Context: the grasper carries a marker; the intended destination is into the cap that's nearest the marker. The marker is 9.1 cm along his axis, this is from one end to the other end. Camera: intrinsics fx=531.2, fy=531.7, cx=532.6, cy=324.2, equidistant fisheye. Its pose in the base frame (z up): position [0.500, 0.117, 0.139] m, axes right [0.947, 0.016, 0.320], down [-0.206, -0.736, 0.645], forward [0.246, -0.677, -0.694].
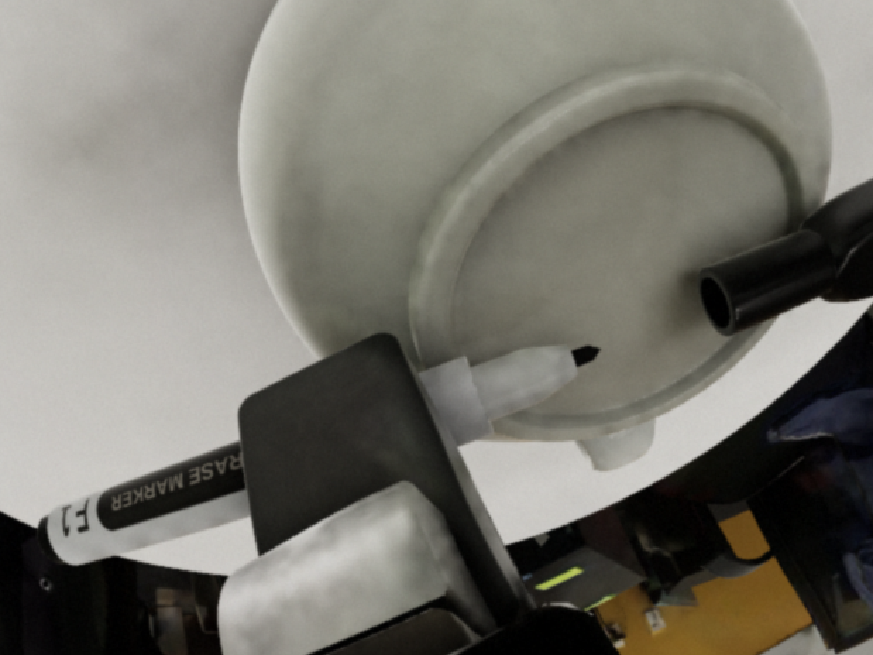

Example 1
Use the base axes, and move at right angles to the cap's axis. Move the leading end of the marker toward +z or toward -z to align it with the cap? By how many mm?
-z, 1.7 mm
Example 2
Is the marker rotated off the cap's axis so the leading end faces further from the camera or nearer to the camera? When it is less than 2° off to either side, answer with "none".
none
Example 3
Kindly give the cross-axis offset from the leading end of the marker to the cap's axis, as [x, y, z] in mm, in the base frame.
[0.4, -1.9, -1.7]
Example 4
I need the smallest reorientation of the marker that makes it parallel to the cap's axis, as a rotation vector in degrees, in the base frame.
[0, 0, 1]
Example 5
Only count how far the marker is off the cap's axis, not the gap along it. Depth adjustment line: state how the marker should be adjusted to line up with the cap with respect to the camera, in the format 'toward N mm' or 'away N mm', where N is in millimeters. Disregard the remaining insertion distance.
away 2.5 mm
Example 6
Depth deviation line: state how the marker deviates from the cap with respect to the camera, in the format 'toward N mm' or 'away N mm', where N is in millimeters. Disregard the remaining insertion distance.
toward 2.5 mm
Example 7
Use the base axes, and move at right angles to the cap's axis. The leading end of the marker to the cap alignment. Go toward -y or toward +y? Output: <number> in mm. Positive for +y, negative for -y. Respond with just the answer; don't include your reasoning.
-1.9
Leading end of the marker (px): [601, 348]
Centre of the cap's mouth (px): [715, 302]
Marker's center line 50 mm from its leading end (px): [239, 479]
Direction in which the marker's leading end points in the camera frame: [0.93, -0.34, 0.11]
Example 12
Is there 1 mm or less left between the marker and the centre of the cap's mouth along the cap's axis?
No
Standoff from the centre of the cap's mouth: 17.7 mm
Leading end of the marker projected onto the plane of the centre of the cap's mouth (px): [722, 300]
